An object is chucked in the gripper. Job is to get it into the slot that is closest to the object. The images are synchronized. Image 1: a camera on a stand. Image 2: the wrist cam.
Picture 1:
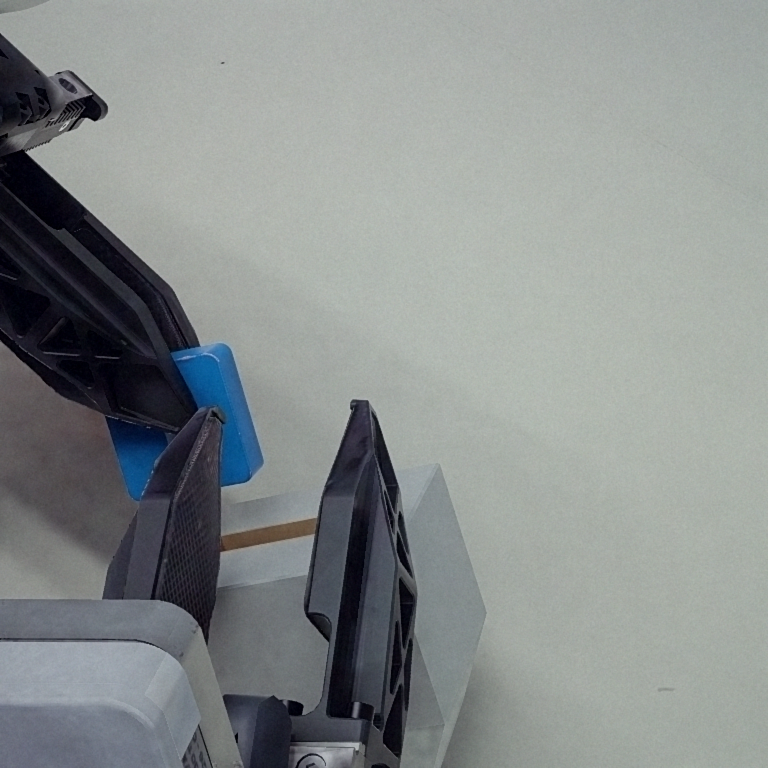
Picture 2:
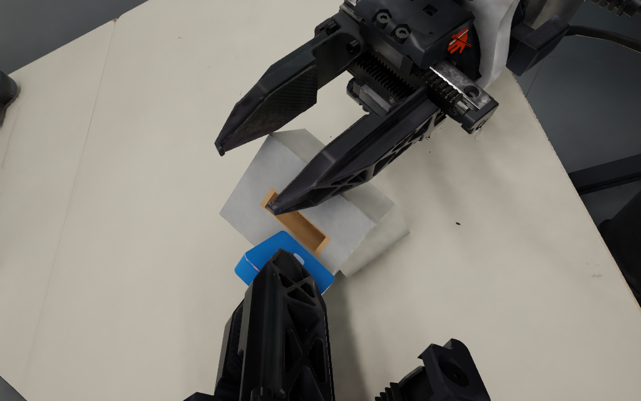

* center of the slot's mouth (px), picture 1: (276, 533)
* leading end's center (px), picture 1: (199, 486)
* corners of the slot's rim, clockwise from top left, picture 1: (220, 536), (347, 511), (336, 529), (207, 554)
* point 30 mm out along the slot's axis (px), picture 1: (236, 416)
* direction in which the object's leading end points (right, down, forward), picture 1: [0.26, 0.94, 0.22]
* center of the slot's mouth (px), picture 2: (294, 221)
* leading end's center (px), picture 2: (304, 259)
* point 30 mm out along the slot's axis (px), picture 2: (263, 239)
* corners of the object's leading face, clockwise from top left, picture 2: (284, 229), (336, 277), (325, 290), (274, 243)
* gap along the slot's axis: 14.0 mm
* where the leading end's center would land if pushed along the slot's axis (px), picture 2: (316, 249)
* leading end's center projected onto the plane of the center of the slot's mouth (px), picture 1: (218, 539)
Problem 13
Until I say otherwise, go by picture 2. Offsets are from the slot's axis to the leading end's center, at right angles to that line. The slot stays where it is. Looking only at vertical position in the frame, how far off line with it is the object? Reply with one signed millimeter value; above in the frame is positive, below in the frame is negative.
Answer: -12.8 mm
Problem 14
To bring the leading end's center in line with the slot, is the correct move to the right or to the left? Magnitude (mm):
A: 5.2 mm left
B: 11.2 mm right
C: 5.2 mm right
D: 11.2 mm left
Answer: D
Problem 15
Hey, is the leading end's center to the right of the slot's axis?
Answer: yes
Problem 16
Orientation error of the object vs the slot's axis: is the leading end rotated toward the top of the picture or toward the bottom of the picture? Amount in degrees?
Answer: 3 deg up
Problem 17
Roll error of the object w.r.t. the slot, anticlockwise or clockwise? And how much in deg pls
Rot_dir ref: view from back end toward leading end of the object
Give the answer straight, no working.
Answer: 0 deg
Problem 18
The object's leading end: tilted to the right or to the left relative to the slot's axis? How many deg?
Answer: 4 deg right
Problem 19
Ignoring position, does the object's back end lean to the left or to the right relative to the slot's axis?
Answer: left
